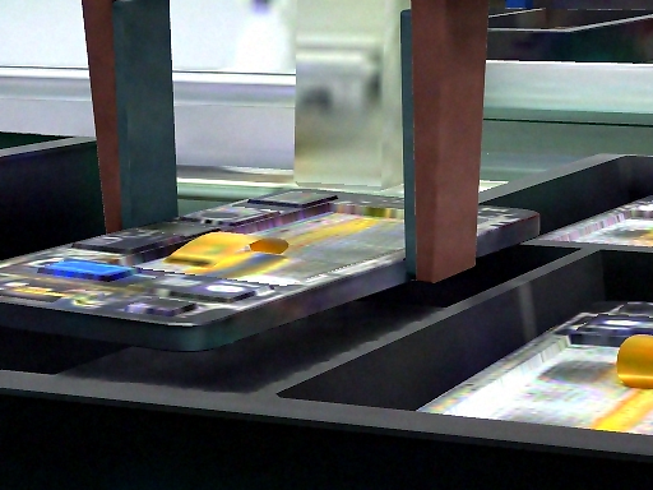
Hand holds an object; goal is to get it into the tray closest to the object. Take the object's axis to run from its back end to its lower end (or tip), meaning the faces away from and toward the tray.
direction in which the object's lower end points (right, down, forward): [0.00, 0.98, 0.18]
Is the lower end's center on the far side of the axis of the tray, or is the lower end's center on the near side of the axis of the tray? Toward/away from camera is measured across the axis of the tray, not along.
far side
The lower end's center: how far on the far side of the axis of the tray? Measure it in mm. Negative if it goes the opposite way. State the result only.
9.3
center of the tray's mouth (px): (260, 296)
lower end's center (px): (253, 270)
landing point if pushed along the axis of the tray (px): (254, 289)
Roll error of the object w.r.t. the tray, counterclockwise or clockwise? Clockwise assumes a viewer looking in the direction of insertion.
clockwise
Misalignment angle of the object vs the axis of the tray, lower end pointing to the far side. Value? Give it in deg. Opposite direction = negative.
1
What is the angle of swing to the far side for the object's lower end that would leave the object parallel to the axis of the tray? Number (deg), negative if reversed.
-1
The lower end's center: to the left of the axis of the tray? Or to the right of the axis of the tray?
left
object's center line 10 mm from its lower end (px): (253, 227)
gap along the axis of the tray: 4.5 mm
